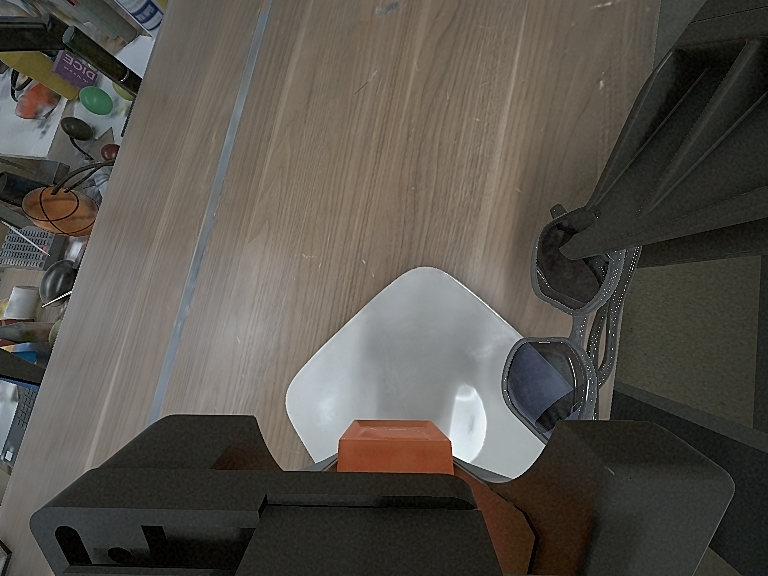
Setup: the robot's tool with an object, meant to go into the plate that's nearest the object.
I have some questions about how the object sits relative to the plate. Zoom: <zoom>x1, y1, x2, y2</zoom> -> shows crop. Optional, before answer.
<zoom>210, 136, 650, 576</zoom>
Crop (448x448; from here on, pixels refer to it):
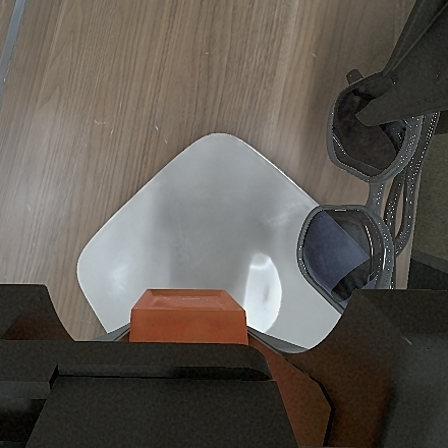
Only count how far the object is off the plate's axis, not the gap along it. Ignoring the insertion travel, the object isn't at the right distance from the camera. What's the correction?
Bring it closer to the camera.
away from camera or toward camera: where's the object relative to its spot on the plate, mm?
away from camera, 17.8 mm
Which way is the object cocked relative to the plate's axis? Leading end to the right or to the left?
left
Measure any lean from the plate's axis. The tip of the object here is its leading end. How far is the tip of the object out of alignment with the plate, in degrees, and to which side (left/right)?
9 degrees, left
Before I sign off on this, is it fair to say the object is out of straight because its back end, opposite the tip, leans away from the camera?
No
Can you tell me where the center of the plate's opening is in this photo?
(215, 285)
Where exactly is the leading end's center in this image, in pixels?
(186, 336)
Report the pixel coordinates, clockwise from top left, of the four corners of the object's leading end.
(146, 288), (225, 289), (231, 392), (141, 391)
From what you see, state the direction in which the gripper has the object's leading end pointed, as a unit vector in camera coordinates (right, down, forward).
[0.02, 0.37, 0.93]
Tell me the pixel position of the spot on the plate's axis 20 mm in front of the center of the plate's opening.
(212, 296)
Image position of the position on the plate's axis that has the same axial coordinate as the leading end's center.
(207, 316)
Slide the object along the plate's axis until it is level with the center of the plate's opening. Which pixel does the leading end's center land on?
(198, 302)
